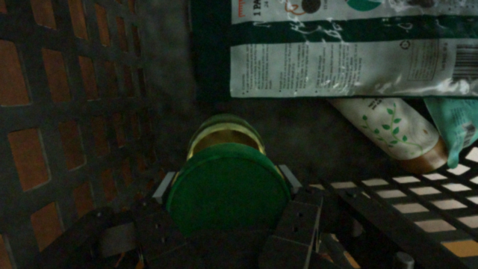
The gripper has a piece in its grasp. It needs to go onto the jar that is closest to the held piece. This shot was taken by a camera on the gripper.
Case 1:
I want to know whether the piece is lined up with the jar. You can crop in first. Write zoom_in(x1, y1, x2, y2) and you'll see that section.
zoom_in(130, 89, 310, 269)
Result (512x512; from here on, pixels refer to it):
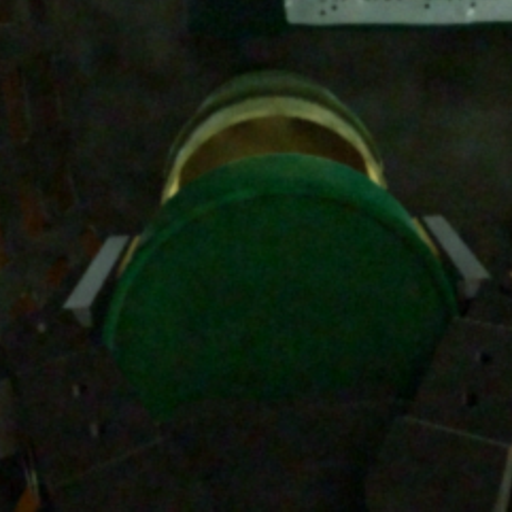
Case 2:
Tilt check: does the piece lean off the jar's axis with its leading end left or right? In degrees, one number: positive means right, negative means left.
0
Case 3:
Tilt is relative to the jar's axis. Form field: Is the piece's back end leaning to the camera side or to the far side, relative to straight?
The back end leans 3° to the camera side.
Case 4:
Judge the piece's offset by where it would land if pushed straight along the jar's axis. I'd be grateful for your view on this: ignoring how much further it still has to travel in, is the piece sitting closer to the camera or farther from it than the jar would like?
farther
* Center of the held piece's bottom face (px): (282, 306)
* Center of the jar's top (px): (277, 223)
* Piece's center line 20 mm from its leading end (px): (284, 353)
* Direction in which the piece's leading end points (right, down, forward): [-0.07, -0.15, 0.99]
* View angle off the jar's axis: 21 degrees
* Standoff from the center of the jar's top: 29.9 mm
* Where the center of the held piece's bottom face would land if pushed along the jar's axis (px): (278, 251)
